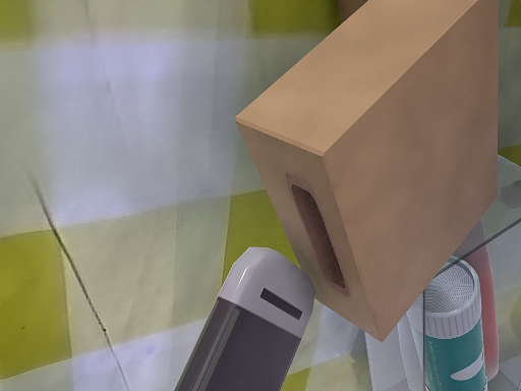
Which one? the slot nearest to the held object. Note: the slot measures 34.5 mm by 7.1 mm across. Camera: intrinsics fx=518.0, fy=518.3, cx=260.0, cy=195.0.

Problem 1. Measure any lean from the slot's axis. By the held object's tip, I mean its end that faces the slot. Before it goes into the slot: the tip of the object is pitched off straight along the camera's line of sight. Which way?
Toward the lens
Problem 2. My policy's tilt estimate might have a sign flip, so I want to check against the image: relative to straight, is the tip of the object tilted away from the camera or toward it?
The tip is tilted toward the camera.
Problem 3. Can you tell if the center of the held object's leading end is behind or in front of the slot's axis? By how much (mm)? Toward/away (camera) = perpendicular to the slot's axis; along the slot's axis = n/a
10 mm behind
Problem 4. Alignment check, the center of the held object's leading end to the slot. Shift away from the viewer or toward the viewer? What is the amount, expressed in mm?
10 mm toward
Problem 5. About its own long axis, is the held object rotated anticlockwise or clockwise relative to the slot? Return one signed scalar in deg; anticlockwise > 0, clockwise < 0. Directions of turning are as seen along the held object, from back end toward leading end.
0
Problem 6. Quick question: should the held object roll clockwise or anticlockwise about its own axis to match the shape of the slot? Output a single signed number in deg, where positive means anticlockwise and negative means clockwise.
0
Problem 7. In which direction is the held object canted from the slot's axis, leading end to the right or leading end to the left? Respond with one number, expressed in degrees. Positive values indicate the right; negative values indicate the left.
-19
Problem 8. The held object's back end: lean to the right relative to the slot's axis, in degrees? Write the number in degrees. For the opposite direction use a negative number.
19
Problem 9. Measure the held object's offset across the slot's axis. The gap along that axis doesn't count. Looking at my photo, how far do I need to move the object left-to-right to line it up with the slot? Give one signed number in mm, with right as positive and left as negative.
+2 mm
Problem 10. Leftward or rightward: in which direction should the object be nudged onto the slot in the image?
Rightward
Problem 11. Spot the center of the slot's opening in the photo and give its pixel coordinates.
(320, 241)
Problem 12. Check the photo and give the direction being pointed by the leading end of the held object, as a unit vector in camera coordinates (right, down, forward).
[0.41, -0.88, 0.24]
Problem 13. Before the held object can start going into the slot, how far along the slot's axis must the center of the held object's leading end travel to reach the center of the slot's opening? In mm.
5 mm
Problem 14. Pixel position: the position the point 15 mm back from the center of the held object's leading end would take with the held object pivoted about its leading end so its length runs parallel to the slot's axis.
(244, 309)
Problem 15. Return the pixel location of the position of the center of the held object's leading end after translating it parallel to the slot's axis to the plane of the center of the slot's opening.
(303, 246)
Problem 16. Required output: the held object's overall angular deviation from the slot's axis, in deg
21
